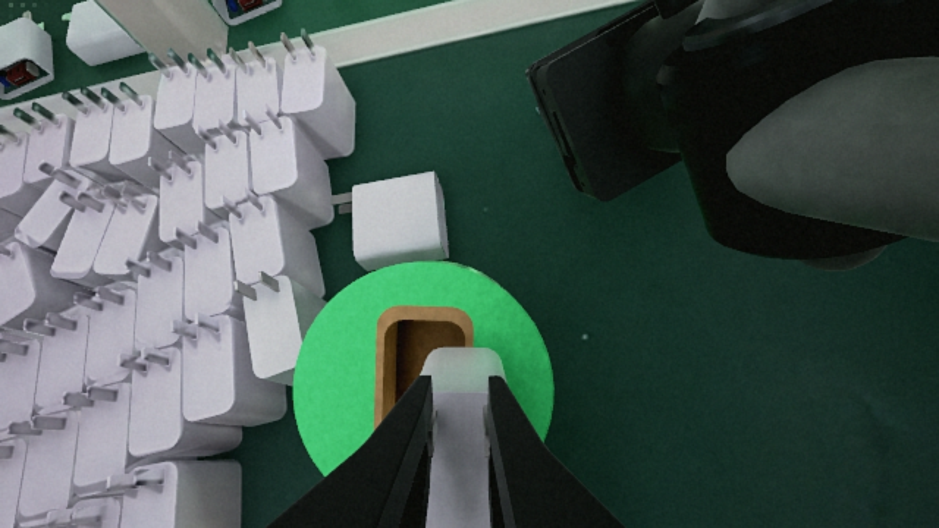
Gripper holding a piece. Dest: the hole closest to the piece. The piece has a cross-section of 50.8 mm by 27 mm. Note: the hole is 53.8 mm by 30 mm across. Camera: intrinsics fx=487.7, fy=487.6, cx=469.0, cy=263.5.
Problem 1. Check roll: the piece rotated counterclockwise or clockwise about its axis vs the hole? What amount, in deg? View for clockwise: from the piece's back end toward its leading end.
Counterclockwise, 1°
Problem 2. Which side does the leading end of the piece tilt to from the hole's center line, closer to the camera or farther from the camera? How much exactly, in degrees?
Closer, 2°
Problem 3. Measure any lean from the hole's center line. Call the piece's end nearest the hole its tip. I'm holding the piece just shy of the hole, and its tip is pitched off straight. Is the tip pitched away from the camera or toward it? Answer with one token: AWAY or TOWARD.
TOWARD
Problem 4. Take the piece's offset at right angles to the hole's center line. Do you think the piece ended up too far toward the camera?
No
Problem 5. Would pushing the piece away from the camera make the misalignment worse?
Yes
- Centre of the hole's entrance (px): (423, 392)
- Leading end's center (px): (463, 418)
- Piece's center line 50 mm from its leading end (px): (460, 490)
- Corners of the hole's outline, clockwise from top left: (384, 319), (465, 321), (461, 466), (380, 463)
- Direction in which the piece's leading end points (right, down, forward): [0.00, -0.04, 1.00]
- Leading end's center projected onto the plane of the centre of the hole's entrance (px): (463, 410)
